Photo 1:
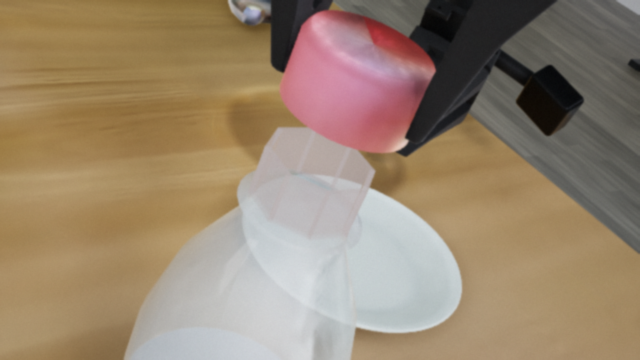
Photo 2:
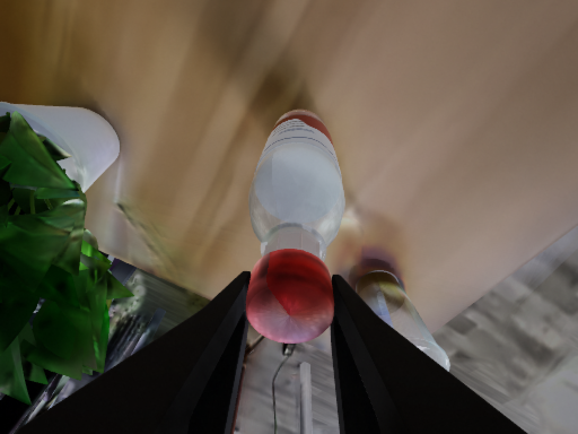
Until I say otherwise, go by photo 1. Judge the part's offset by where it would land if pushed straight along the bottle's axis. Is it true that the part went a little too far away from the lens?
Yes
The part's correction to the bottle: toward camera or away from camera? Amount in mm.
Toward camera, 4.6 mm.
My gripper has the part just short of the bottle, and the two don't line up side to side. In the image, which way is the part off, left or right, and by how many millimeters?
Right, 0.8 mm
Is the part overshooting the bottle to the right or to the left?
right
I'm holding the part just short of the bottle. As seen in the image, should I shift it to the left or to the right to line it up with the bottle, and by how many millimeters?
To the left, 0.8 mm
